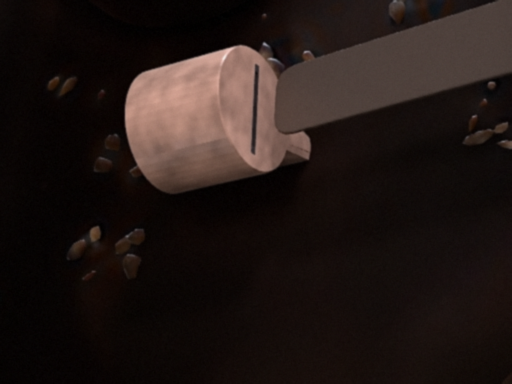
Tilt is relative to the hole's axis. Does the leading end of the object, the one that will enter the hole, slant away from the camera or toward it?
toward
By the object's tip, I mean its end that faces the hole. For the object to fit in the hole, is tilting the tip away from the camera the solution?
Yes
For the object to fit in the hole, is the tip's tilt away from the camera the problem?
No
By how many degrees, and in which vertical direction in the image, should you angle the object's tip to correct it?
2° up
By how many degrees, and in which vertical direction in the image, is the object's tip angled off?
2° down
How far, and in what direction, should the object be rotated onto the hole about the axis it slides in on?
6 degrees counterclockwise
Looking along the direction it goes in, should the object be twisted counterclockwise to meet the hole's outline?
Yes.
